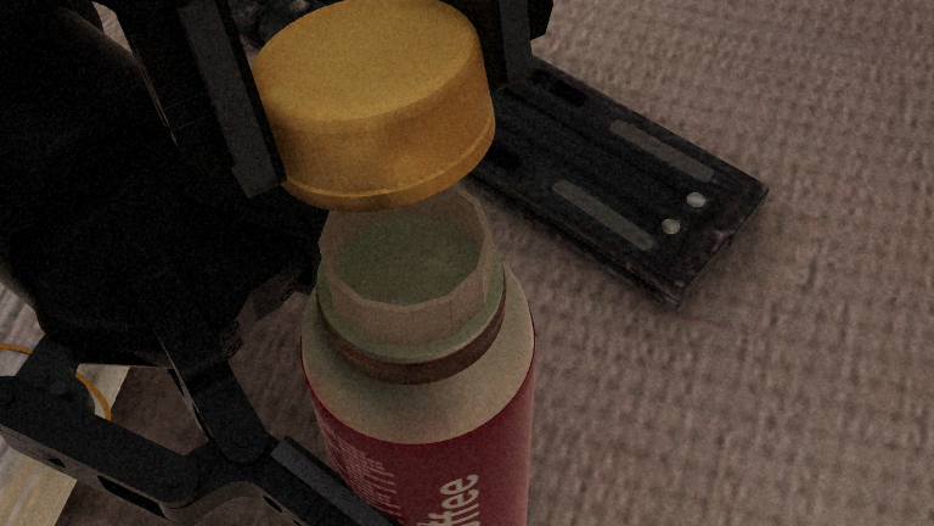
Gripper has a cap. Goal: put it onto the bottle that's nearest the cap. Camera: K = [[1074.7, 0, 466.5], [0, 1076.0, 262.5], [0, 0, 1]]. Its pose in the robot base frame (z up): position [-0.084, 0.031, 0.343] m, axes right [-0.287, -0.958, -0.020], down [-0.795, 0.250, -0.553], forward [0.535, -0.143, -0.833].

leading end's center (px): [383, 138]
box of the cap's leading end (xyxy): [272, 74, 494, 213]
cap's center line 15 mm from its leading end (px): [365, 66]
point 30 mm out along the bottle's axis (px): [394, 139]
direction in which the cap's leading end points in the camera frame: [0.15, 0.72, 0.68]
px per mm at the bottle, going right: 5.1
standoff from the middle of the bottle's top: 27.2 mm
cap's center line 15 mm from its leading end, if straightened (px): [375, 79]
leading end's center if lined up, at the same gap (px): [395, 149]
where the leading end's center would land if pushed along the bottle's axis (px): [395, 228]
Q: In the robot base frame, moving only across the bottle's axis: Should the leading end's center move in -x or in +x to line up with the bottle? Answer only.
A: -x
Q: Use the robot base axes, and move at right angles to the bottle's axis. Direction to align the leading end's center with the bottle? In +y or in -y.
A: -y
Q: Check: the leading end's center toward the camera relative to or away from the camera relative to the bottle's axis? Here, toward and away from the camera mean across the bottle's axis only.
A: away
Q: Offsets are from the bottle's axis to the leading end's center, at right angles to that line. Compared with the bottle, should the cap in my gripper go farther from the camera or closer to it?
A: It should go closer to the camera.
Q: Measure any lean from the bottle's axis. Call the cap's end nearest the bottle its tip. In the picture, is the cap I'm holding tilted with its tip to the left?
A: No
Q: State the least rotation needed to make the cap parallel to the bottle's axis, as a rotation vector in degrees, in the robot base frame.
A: [4, -15, 0]
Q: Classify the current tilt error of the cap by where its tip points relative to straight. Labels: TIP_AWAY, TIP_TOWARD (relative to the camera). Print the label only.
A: TIP_TOWARD
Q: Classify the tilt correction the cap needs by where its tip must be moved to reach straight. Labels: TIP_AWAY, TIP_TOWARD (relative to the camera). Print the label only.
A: TIP_AWAY
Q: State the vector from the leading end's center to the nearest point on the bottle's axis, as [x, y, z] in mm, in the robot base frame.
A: [-3.0, -1.4, 0.0]
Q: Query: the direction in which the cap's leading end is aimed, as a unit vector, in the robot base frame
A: [-0.26, -0.06, -0.96]
